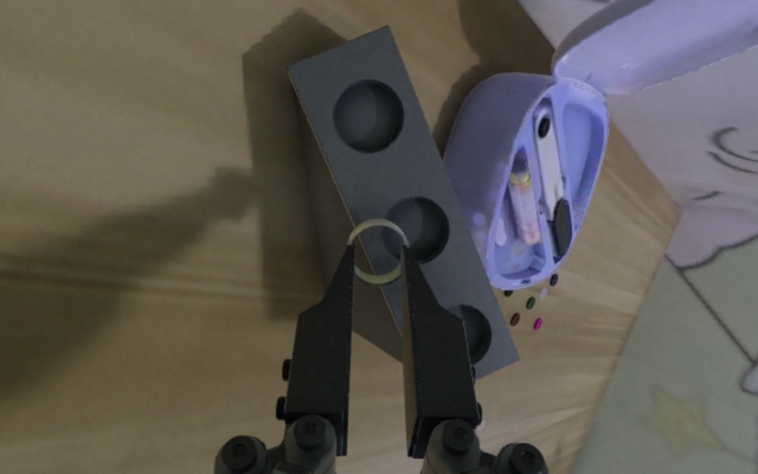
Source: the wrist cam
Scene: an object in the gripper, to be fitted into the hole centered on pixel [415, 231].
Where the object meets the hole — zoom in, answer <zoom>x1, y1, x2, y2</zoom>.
<zoom>260, 140, 490, 370</zoom>
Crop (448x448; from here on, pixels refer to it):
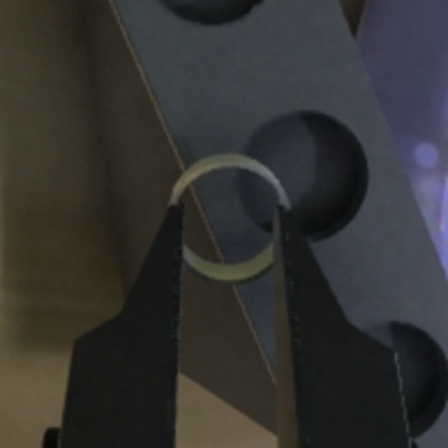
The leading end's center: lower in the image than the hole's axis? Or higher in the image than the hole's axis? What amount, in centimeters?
0.5 cm lower
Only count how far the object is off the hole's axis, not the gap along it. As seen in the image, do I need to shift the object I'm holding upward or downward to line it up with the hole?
upward
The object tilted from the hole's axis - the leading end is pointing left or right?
Right
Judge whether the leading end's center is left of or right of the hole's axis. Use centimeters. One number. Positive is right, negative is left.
-1.4
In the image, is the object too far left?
Yes
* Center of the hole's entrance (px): (302, 177)
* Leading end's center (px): (227, 212)
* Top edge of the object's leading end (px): (227, 153)
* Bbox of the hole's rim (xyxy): [236, 110, 368, 243]
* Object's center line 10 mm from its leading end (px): (229, 222)
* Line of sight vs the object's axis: 10°
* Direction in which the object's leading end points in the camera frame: [-0.04, -0.14, 0.99]
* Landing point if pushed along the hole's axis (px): (221, 204)
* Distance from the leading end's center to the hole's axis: 1.5 cm
